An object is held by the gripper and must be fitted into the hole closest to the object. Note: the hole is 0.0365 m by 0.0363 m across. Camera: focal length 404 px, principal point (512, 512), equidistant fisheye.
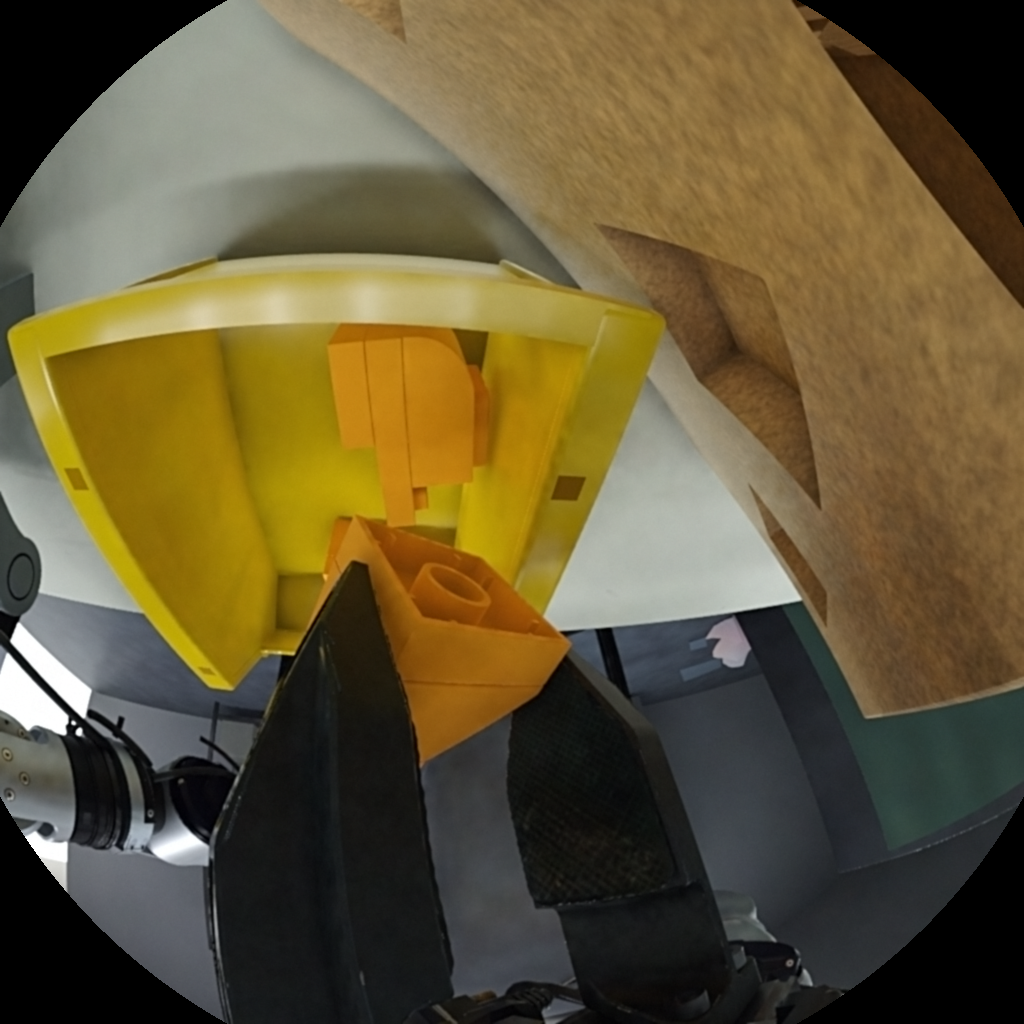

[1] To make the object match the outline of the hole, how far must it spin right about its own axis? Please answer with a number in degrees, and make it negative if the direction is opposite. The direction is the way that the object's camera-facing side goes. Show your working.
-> Across its leading end, its midline runs from (378, 556) to (521, 595)
Matched to the hole, that would run from (375, 550) to (526, 600)
So it's rolled about 7° right
So: -7
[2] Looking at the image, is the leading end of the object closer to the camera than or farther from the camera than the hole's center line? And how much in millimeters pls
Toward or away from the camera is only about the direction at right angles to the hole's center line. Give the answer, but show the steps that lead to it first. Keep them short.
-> Leading end at (459, 579), hole at (716, 352)
Gap along the axis ≈ 51.0 mm
Pushed straight in, it lands at (732, 375)
Its miss has a component of 1.4 px farther from the camera
Scale that way ≈ 1.81 px/mm
Offset = 1.4 / 1.81 = 0.8 mm
So: 0.8 mm farther
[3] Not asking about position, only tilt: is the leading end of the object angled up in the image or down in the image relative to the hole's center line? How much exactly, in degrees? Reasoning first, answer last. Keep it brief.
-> Leading end at (459, 579)
20 mm back along its center line: (408, 669)
If it were straight, that would be at (390, 629)
The difference has a component of 41.7 px down in the image
At about 5.41 px/mm, that's 41.7 / 5.41 = 7.7 mm
Its back end leans asin(7.7 / 20) = 23° that way, so its leading end points up in the image
So: 23° up
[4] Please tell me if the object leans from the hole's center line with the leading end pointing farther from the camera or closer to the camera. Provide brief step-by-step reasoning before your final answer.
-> If it were straight, the object would be seen about 124° from end-on
It's seen about 108° from end-on
Its back end leans 124 - 108 = 16° closer to the camera, so its leading end points farther from the camera
So: farther
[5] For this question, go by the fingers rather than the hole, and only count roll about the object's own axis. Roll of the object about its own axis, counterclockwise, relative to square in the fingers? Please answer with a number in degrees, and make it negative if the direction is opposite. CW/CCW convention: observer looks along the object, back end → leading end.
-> -9
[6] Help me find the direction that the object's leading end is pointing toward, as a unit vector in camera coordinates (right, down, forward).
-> [0.50, -0.86, -0.10]
